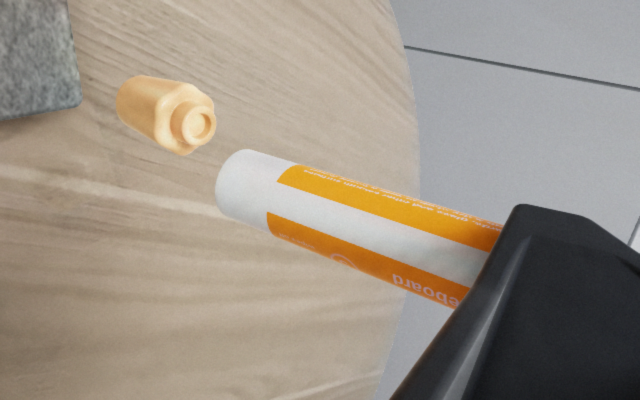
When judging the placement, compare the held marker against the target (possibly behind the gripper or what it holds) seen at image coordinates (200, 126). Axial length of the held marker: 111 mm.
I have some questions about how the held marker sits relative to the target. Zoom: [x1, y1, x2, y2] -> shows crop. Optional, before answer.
[170, 40, 380, 250]
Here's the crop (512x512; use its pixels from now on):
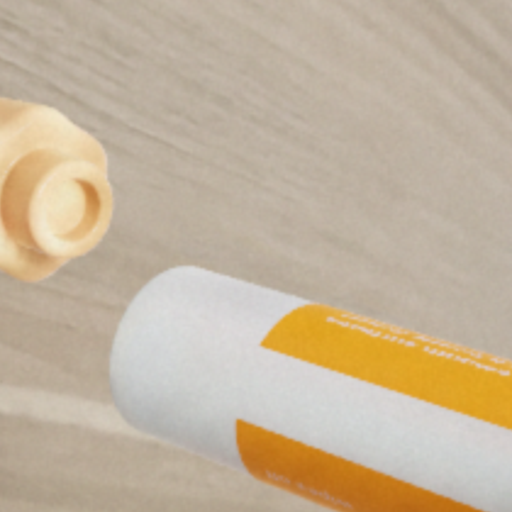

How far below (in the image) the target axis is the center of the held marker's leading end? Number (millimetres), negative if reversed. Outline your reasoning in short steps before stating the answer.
Leading end at (171, 350), target at (74, 211)
Gap along the axis ≈ 17.1 mm
Pushed straight on, it lands at (69, 301)
Its miss has a component of 85.0 px toward the bottom of the picture
Scale that way ≈ 9.28 px/mm
Offset = 85.0 / 9.28 = 9.2 mm
Answer: 9.2

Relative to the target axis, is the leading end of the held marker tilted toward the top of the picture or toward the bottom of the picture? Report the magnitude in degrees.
4° down

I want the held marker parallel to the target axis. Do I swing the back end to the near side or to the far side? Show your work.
If it were straight, the held marker would be seen about 46° from end-on
It's seen about 49° from end-on
Its back end leans 49 - 46 = 3° to the far side, so its leading end points to the near side
Answer: near side

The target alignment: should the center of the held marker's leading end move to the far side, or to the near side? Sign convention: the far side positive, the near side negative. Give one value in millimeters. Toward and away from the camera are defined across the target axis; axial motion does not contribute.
-4.2

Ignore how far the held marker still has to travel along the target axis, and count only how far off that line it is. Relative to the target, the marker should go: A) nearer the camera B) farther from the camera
A

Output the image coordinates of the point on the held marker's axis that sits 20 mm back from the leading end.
(328, 405)

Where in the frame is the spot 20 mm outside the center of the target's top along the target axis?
(200, 262)

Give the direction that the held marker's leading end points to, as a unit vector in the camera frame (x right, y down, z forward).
[-0.81, -0.27, 0.52]

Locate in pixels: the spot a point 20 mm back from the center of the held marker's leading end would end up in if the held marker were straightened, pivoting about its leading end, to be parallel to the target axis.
(314, 418)
